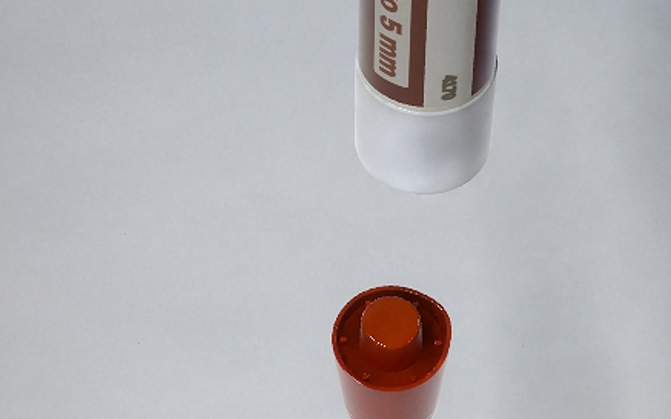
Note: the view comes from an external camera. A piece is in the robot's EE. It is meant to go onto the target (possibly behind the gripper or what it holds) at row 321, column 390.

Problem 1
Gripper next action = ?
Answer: Swing the piece's upper end 8° toward the camera, pivoting on its bottom. Move the piece 4.1 mm left and 3.8 mm away from the camera. Then push it straight on.
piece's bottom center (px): x=423, y=141
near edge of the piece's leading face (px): x=422, y=196
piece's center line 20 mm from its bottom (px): x=427, y=39
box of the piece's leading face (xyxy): [354, 89, 491, 196]
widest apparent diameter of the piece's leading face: 137 px
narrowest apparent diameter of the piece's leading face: 106 px
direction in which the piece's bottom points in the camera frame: [-0.04, 0.56, 0.83]
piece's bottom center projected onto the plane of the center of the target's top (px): x=417, y=344
